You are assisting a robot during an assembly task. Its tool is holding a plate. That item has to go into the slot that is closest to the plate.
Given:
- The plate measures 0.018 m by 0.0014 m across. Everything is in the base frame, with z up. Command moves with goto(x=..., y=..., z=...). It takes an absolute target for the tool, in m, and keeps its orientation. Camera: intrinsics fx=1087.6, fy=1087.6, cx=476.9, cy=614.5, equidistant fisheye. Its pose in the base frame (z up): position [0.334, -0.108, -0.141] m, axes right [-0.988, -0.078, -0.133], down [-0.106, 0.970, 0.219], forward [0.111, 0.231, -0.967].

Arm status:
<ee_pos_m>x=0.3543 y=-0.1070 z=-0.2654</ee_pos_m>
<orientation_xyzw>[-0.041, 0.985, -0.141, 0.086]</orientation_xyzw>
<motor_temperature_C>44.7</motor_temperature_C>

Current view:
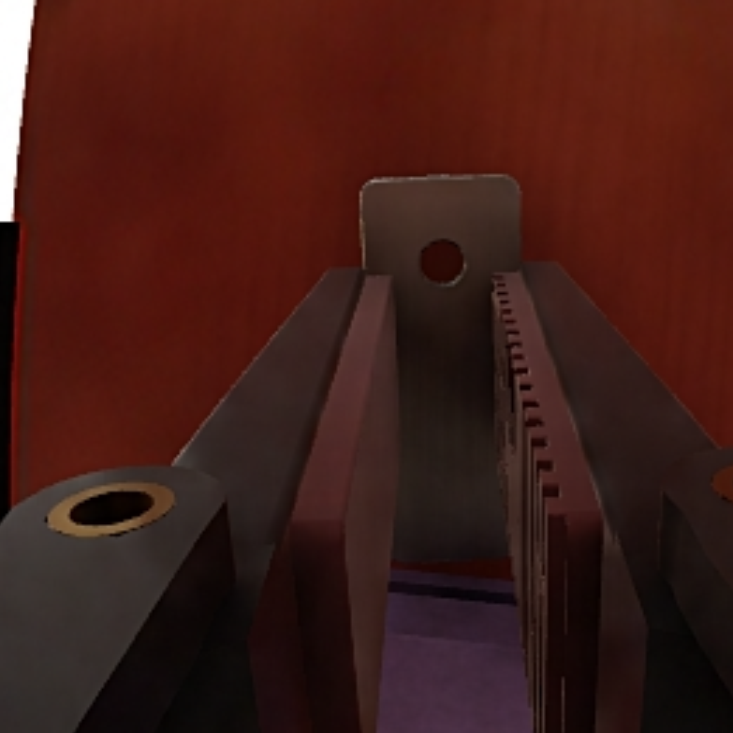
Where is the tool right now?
x=0.3543 y=-0.1070 z=-0.2654

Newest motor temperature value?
44.7 C

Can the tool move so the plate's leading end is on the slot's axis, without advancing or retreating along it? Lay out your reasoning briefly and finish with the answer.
Now at x=0.3543 y=-0.1070 z=-0.2654
Move by x=-0.0014 y=0.0017 z=0.0046
x: 0.3543 - 0.0014 = 0.3529
y: -0.1070 + 0.0017 = -0.1053
z: -0.2654 + 0.0046 = -0.2608
Answer: goto(x=0.3529, y=-0.1053, z=-0.2608)
